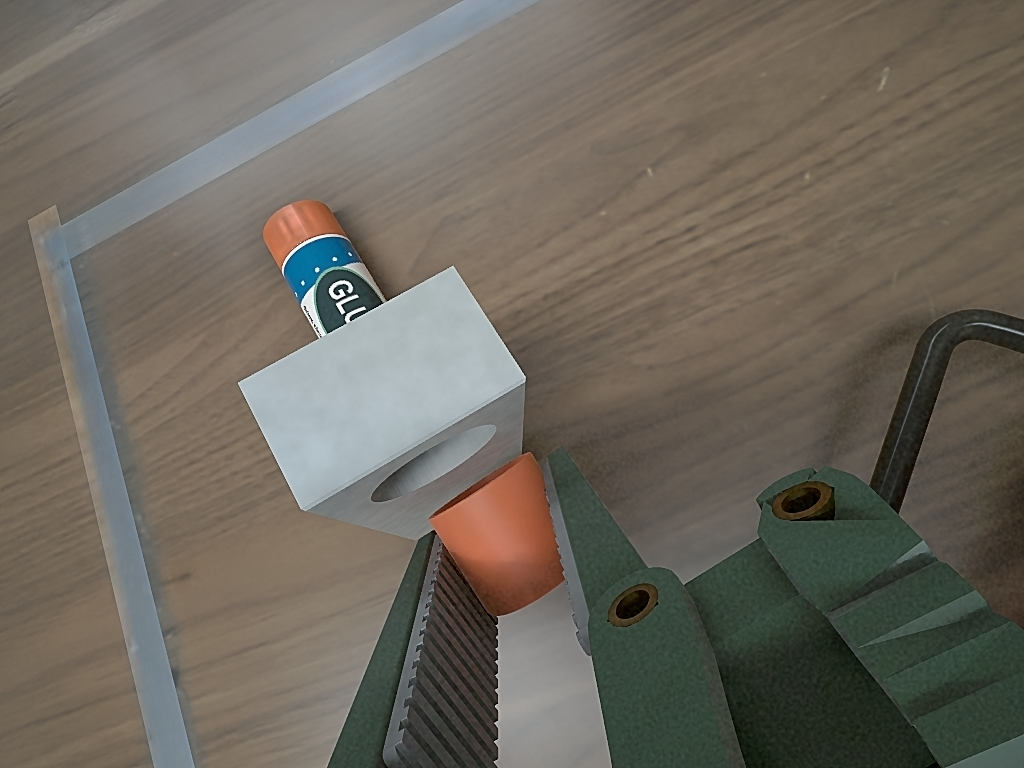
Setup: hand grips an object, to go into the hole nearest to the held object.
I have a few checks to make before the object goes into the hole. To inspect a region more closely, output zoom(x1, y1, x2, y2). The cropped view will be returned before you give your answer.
zoom(260, 320, 590, 650)
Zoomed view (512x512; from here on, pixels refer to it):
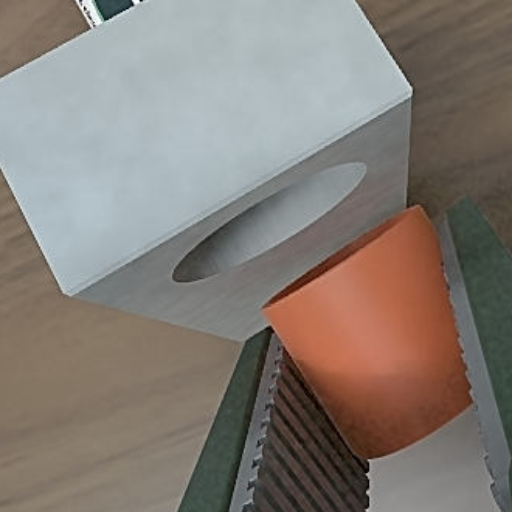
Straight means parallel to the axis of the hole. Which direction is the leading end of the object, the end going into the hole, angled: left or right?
left
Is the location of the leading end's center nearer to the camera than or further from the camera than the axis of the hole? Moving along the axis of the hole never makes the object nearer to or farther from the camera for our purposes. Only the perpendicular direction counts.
further
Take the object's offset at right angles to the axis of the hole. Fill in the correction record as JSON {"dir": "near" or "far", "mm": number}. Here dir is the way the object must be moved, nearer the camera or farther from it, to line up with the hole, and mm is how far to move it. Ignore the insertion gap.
{"dir": "near", "mm": 18}
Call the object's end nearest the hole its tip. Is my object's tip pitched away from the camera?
No.
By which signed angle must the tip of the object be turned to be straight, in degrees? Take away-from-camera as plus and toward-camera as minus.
+12°
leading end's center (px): [340, 255]
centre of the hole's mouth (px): [272, 223]
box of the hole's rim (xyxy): [172, 162, 366, 282]
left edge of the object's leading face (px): [260, 308]
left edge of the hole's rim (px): [175, 281]
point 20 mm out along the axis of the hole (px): [352, 362]
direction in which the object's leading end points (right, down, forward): [-0.54, -0.84, 0.05]
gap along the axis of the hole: 5 mm
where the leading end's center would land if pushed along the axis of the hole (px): [322, 223]
